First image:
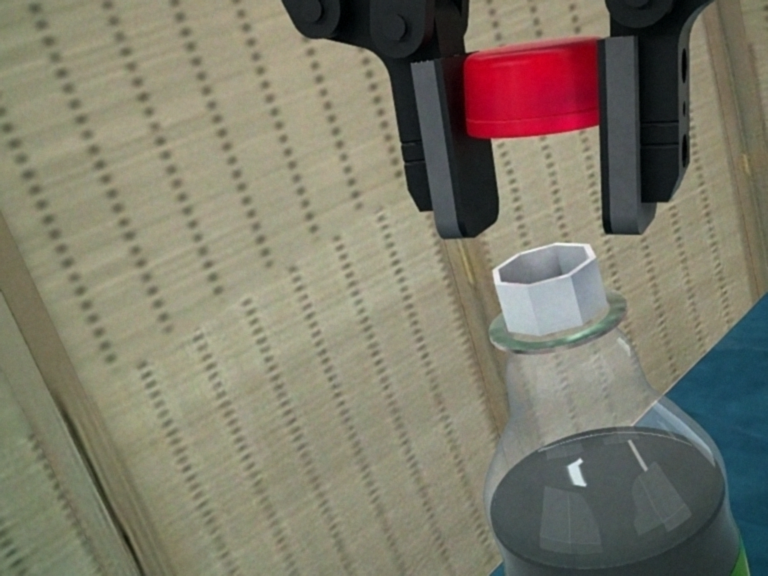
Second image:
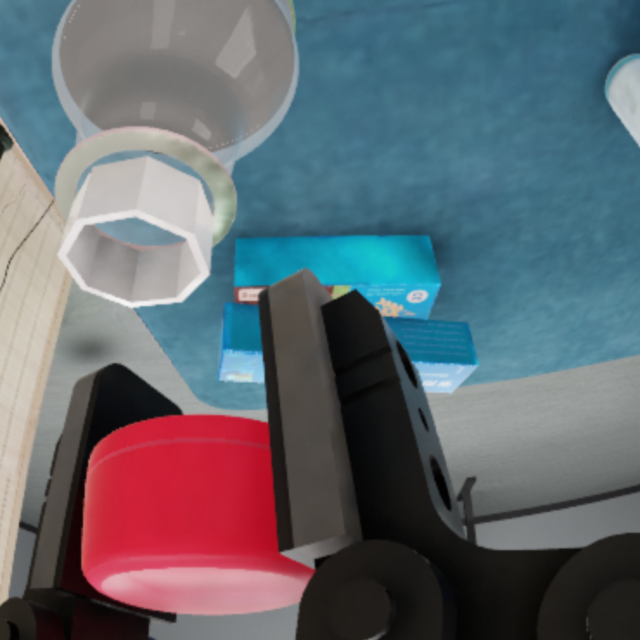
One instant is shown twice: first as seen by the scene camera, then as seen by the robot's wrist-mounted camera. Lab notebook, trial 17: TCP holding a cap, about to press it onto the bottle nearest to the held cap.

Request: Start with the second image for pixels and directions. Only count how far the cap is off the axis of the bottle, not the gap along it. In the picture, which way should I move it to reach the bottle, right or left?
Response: left
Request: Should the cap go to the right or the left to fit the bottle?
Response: It should go to the left.
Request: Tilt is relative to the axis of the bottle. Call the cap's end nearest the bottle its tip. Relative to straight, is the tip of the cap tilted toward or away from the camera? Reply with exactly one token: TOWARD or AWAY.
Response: AWAY
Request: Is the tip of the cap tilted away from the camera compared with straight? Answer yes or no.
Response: yes
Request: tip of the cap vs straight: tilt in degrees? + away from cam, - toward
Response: +10°
